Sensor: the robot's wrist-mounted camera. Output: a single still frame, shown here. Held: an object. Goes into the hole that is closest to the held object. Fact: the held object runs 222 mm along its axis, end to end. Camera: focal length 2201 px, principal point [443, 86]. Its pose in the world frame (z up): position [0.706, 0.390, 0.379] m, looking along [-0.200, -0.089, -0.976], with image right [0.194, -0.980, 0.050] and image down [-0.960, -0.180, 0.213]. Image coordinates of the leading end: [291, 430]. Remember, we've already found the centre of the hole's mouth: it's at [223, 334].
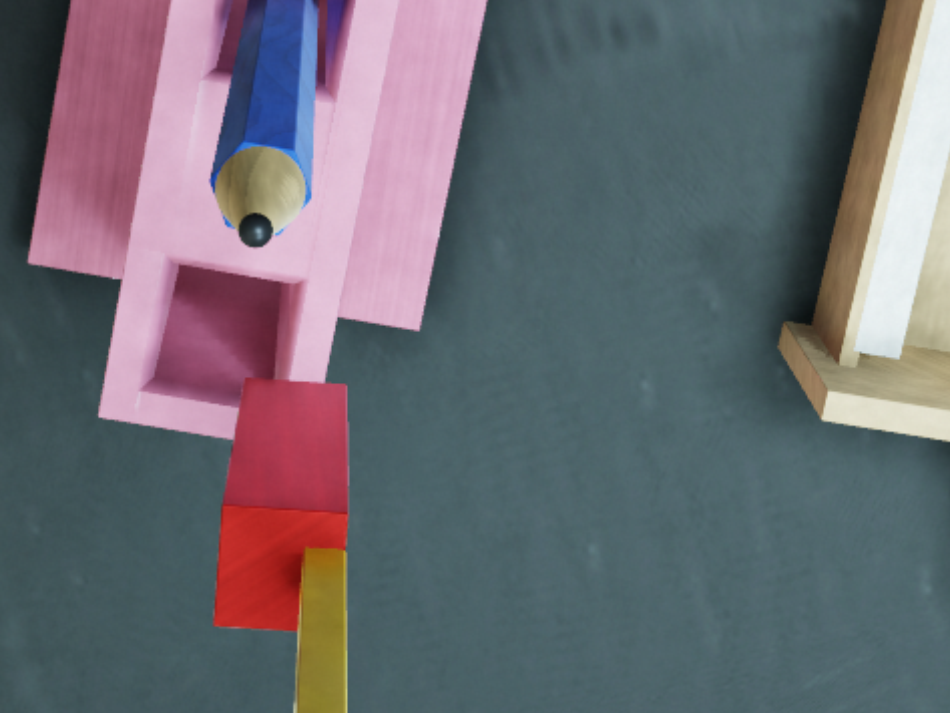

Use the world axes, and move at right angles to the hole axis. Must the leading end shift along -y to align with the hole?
No

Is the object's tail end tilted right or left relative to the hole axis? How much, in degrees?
Left, 1°

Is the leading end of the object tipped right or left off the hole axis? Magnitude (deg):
Right, 1°

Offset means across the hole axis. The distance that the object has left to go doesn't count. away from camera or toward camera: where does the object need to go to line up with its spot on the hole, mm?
toward camera, 4.4 mm

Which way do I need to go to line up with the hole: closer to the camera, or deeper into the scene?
Closer to the camera.

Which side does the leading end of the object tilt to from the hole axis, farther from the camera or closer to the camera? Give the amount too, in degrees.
Farther, 5°

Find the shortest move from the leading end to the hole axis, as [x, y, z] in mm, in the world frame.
[3.4, 12.0, 0.0]

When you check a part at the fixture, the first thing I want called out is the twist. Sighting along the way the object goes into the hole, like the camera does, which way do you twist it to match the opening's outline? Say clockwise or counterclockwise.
clockwise

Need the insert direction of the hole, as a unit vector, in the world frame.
[0.00, 0.00, -1.00]

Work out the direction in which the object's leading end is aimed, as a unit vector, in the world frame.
[-0.09, -0.02, -1.00]

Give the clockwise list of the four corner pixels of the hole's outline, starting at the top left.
[165, 256], [305, 280], [279, 411], [141, 388]

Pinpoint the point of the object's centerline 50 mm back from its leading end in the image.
[282, 542]

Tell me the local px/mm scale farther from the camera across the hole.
6.1

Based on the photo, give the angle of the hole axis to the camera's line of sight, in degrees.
19°

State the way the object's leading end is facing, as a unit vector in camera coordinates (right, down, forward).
[-0.05, -0.12, 0.99]

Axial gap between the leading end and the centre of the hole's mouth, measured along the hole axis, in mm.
26.9 mm

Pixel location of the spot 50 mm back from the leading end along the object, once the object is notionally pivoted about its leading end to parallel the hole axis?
[284, 579]
